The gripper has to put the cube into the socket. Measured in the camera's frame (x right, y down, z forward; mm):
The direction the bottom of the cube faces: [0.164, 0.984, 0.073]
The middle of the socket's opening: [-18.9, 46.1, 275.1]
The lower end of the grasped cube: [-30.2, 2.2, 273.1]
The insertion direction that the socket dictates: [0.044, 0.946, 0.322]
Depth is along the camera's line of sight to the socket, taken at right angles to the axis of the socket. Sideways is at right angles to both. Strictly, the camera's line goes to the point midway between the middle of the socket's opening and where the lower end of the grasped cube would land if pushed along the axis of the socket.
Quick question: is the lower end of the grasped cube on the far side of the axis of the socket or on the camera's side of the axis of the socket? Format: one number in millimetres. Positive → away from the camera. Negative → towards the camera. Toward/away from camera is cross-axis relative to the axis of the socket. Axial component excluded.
+13
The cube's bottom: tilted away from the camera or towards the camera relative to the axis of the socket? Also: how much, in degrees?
15° towards
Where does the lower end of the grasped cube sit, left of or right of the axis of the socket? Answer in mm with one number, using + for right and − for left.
-8
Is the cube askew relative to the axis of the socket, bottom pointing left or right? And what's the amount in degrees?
5° right
